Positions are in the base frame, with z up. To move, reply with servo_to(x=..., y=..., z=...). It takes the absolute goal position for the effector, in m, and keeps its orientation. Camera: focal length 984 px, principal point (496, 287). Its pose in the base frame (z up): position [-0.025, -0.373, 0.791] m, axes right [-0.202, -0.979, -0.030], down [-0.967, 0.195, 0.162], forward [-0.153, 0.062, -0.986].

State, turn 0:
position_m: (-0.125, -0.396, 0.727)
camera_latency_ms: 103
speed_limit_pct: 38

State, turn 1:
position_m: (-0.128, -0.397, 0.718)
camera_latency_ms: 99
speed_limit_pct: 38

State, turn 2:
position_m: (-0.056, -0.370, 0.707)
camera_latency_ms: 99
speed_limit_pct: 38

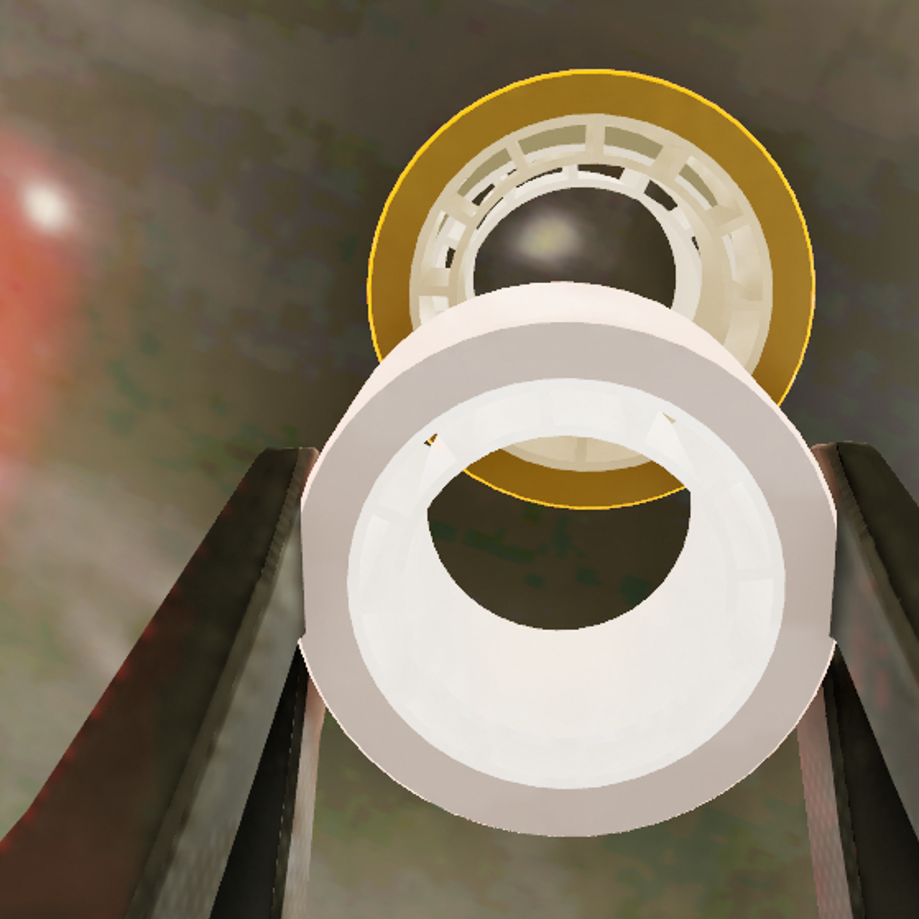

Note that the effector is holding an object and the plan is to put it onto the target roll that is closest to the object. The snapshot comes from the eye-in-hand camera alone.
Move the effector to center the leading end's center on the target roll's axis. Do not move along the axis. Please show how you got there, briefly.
Now at (-0.056, -0.370, 0.707)
Move by (0.019, -0.007, 0.000)
x: -0.056 + 0.019 = -0.037
y: -0.370 - 0.007 = -0.377
z: 0.707 + 0.000 = 0.707
Answer: servo_to(x=-0.037, y=-0.377, z=0.707)
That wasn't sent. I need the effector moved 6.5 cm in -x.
servo_to(x=-0.121, y=-0.370, z=0.707)
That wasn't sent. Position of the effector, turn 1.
(-0.128, -0.397, 0.718)
